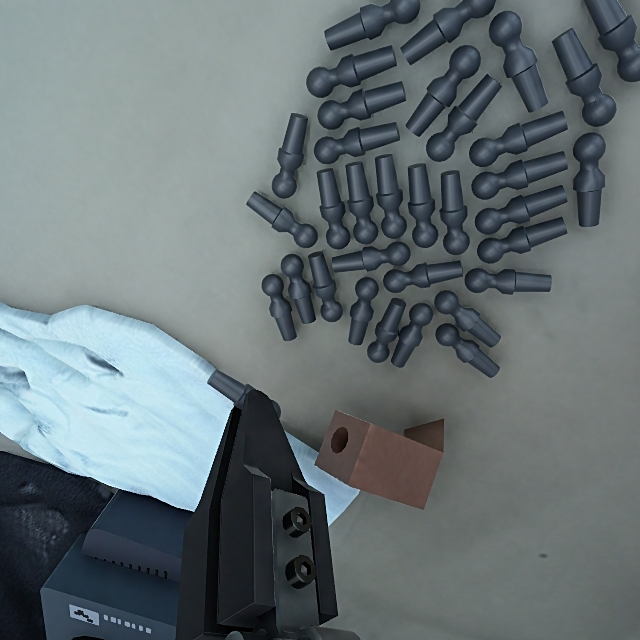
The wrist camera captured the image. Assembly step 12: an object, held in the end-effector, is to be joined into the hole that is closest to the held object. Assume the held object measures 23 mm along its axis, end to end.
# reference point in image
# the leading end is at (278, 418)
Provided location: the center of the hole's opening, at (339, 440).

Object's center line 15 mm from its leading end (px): (235, 391)
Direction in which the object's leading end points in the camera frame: [0.78, 0.56, 0.29]
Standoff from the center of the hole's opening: 21.0 mm
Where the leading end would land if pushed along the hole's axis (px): (334, 439)

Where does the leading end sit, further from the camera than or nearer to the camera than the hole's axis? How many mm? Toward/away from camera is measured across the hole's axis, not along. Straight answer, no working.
2.4 mm further

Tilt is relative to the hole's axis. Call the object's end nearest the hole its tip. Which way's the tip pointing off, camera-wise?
Toward the camera.

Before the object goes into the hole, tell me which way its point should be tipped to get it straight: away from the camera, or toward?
Away
